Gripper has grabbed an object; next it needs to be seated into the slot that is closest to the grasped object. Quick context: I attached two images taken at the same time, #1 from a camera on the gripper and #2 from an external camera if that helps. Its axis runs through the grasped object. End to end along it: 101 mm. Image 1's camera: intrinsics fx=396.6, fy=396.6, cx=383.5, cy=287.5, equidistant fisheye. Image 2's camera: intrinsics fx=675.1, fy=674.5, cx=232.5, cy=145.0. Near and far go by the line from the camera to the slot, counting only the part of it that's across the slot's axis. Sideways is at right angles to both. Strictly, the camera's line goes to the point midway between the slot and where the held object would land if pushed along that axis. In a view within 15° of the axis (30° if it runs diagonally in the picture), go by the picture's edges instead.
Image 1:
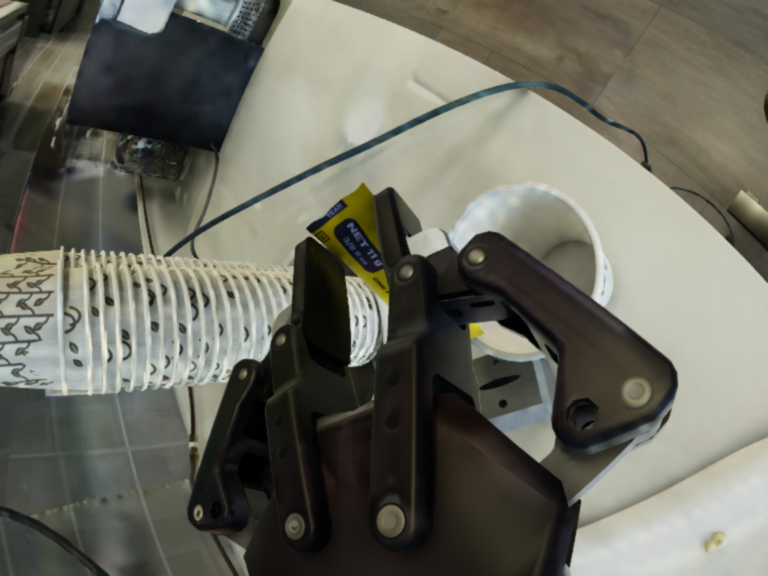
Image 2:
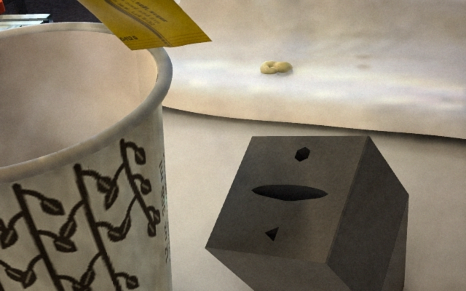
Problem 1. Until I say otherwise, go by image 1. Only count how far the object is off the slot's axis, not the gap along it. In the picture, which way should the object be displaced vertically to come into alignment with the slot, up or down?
Up

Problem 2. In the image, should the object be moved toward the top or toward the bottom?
Top

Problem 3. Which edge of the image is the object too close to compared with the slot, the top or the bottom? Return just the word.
bottom

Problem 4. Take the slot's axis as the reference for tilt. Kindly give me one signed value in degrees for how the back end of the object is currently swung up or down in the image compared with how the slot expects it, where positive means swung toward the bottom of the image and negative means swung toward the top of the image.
-4°

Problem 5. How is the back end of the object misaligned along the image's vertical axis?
Tilted up

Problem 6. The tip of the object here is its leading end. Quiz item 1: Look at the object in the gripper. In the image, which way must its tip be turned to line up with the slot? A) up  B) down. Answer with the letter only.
A

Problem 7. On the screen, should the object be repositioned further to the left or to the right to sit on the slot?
It should be repositioned further to the left.

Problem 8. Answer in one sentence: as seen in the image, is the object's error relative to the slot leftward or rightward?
Its error is rightward.

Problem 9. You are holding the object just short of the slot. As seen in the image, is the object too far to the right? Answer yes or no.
Yes
